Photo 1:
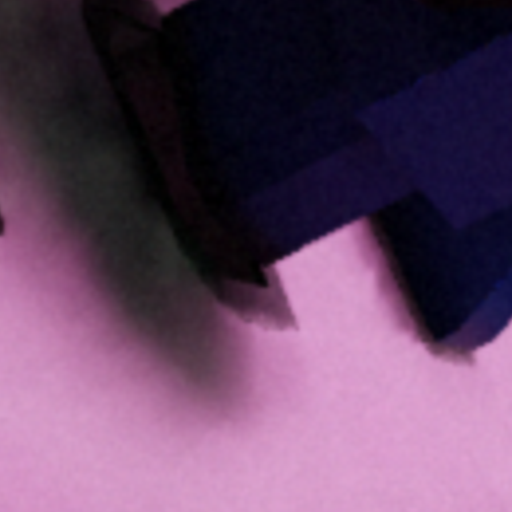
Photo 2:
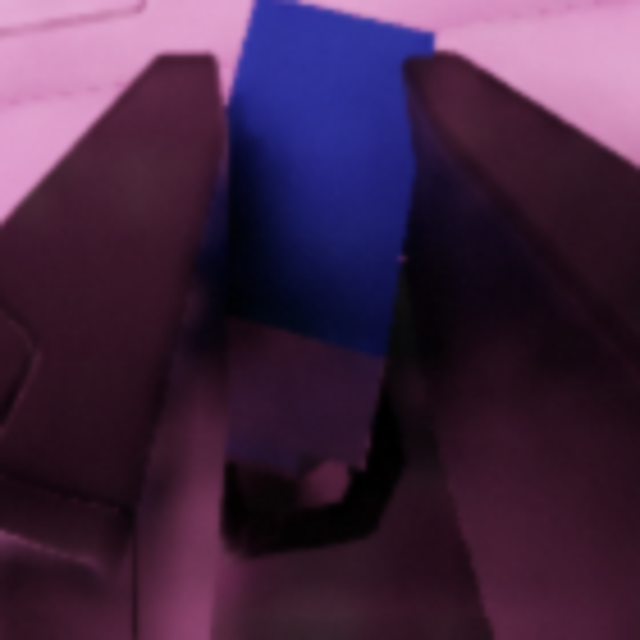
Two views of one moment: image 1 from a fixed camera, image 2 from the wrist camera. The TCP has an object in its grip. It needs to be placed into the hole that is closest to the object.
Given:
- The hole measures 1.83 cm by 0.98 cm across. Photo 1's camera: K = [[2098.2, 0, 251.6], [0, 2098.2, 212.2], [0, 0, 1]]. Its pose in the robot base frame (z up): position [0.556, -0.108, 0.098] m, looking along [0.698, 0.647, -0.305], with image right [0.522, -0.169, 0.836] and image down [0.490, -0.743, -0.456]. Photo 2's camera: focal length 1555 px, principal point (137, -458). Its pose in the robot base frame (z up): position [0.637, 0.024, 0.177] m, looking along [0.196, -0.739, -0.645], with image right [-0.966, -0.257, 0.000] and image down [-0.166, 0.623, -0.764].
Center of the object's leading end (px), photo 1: (208, 128)
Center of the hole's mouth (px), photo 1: (181, 145)
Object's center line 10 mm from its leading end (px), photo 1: (355, 49)
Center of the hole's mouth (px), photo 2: (282, 368)
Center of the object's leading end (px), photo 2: (293, 350)
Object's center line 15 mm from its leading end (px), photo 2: (304, 249)
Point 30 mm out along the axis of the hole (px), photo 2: (313, 157)
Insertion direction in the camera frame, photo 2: [0.00, 0.76, 0.65]
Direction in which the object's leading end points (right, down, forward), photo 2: [0.02, 0.77, 0.64]
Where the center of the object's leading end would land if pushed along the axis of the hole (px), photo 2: (291, 363)
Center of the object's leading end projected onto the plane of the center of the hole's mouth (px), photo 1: (177, 146)
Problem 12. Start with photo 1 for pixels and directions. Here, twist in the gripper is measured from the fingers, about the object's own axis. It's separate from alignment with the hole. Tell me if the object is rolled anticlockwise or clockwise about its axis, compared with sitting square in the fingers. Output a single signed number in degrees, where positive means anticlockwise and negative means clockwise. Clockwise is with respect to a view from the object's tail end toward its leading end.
-15.9
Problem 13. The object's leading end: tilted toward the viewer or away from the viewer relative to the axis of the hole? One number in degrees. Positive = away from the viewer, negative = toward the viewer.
-0.4
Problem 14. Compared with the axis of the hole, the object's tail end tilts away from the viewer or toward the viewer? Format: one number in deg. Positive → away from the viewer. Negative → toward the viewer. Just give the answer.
0.4
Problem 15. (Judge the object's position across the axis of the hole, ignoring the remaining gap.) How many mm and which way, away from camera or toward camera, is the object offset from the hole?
0.7 mm toward the camera.
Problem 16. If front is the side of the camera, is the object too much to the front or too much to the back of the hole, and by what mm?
Too much to the front, 0.7 mm.
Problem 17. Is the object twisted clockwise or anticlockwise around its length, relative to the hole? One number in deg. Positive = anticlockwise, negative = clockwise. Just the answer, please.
-26.7
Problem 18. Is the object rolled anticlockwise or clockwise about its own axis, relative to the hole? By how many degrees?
26.7 deg clockwise
